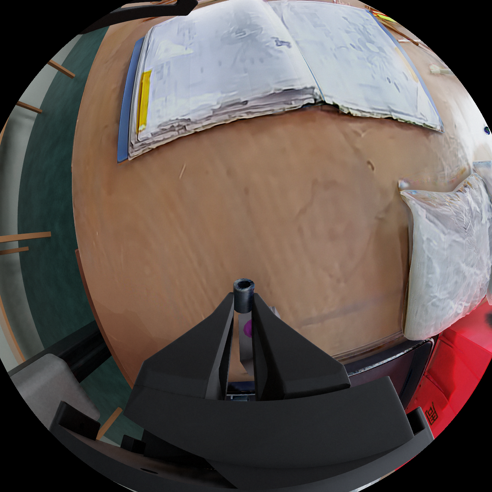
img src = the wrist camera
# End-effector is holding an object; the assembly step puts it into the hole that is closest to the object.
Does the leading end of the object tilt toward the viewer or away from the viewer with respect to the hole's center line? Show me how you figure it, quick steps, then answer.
Leading end at (243, 307)
10 mm back along its center line: (243, 295)
If it were straight, that would be at (238, 295)
The difference has a component of 1.0 px toward the viewer
At about 0.95 px/mm, that's 1.0 / 0.95 = 1.1 mm
Its tail end leans asin(1.1 / 10) = 6° that way, so its leading end points away from the viewer
=> Away
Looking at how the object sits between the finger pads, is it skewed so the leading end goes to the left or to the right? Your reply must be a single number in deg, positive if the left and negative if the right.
0
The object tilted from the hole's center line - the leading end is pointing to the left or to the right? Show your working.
Leading end at (243, 307)
10 mm back along its center line: (243, 295)
If it were straight, that would be at (238, 295)
The difference has a component of 5.1 px to the right
At about 1.64 px/mm, that's 5.1 / 1.64 = 3.1 mm
Its tail end leans asin(3.1 / 10) = 18° that way, so its leading end points to the left
=> Left
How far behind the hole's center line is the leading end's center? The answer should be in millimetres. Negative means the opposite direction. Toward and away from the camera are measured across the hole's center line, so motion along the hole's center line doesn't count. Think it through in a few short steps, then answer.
Leading end at (243, 307), hole at (257, 326)
Gap along the axis ≈ 20.1 mm
Pushed straight in, it lands at (251, 327)
Its miss has a component of 1.9 px away from the viewer
Scale that way ≈ 1.01 px/mm
Offset = 1.9 / 1.01 = 1.9 mm
=> 1.9
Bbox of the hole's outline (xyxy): [245, 318, 268, 335]
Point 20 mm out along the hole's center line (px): (249, 306)
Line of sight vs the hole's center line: 44°
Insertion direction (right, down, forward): [0.28, 0.88, 0.37]
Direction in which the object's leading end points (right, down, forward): [-0.04, 0.91, 0.41]
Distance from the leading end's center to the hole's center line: 4.1 mm
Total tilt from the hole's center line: 19°
